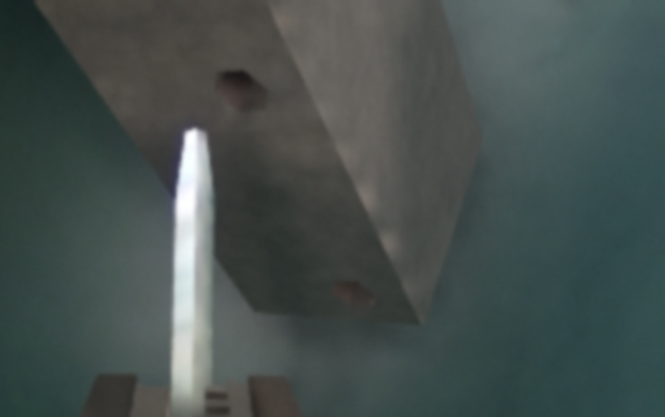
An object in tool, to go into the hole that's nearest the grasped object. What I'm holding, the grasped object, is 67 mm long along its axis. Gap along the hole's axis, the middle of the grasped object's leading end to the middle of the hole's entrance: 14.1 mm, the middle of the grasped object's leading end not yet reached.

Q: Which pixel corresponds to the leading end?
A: [195, 135]

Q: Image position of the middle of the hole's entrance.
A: [241, 91]

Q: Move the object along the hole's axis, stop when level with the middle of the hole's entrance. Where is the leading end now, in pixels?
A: [239, 29]

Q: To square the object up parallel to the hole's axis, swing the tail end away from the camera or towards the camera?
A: away

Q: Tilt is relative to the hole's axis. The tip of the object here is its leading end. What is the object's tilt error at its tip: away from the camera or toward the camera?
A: The tip is off by 6° away from the camera.

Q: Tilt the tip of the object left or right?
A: Right

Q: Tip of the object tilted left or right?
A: Left

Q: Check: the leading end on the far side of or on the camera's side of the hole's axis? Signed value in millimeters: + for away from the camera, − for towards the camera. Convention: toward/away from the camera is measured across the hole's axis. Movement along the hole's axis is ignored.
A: -9.5

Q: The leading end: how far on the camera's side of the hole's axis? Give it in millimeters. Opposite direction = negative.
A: +9.5
